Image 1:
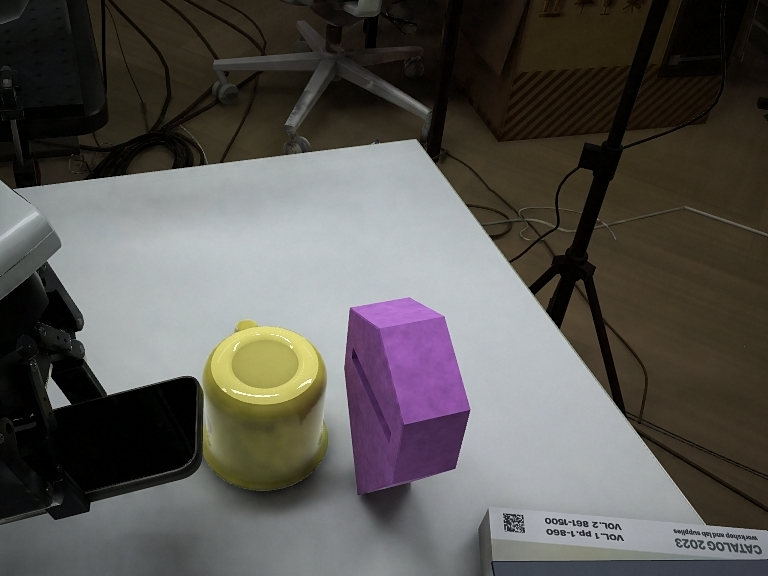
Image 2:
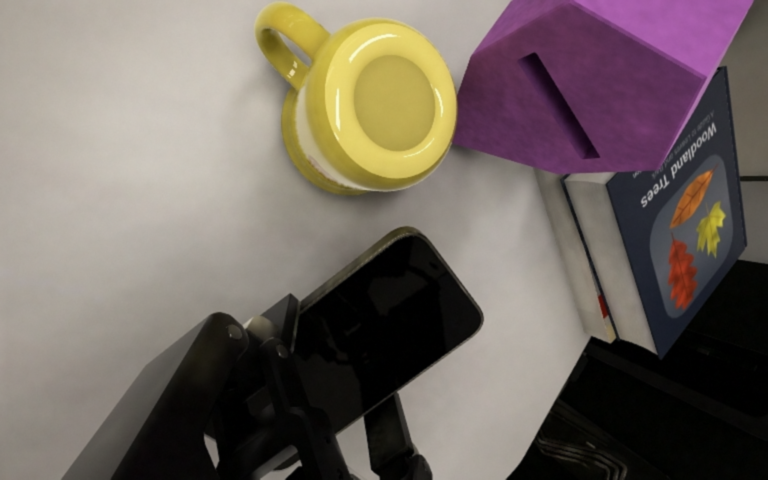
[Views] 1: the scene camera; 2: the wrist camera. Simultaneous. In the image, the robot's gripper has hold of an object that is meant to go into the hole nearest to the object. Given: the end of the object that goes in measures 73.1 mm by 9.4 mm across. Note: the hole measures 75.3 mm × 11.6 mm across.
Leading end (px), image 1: (201, 420)
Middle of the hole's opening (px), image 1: (370, 393)
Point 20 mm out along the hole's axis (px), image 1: (340, 399)
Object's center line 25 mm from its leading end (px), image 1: (161, 430)
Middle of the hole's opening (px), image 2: (561, 112)
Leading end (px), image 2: (453, 273)
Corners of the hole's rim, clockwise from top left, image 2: (516, 60), (535, 51), (600, 157), (581, 159)
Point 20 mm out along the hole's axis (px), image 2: (542, 140)
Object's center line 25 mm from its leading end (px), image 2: (413, 303)
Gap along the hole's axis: 108 mm
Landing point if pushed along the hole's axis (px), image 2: (564, 106)
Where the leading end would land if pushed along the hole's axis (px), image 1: (369, 385)

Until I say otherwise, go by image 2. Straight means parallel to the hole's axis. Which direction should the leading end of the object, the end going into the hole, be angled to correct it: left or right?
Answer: left

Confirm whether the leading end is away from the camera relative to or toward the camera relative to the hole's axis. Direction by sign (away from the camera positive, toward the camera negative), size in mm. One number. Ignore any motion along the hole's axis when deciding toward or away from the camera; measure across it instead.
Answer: -5

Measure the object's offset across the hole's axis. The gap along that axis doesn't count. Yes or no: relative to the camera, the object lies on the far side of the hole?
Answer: No

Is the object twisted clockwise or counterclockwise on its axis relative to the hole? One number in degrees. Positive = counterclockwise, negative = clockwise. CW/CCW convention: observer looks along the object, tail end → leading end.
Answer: 2

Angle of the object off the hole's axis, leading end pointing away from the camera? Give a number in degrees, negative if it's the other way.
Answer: -7
